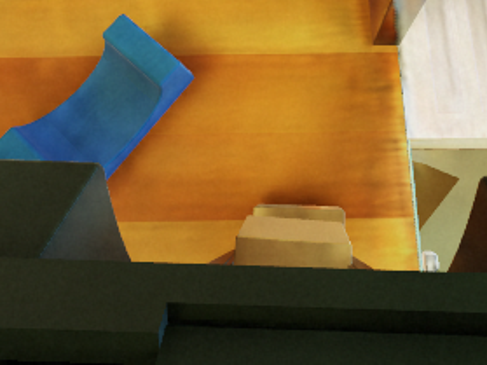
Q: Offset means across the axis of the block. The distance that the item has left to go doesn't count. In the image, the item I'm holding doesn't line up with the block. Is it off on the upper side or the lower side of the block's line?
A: lower

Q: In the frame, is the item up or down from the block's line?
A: It's down from the line in the frame.

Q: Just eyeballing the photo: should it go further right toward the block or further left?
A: It should go further right.

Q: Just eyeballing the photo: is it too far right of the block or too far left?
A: It's too far left.

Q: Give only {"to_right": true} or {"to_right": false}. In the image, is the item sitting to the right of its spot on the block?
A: {"to_right": false}

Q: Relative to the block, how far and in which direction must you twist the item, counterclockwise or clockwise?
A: Twist it 2° counterclockwise.

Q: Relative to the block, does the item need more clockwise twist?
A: No.

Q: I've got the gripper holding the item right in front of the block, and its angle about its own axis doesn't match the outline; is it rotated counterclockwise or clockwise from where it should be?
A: It's rotated 2° clockwise from where it should be.
